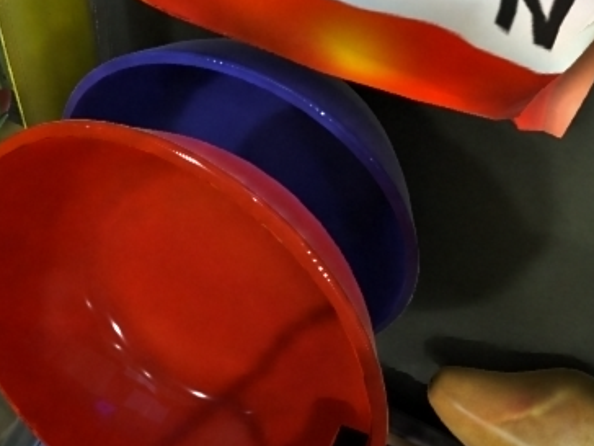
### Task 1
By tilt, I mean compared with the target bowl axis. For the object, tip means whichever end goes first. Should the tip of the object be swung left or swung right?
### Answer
It should be swung left.

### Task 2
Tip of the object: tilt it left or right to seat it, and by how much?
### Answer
Left by 9°

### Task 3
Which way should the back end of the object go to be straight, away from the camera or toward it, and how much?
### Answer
Away from the camera, 20 degrees.

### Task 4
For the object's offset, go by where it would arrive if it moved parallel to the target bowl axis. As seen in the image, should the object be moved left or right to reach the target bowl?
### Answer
Left

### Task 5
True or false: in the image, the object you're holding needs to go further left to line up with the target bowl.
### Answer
True
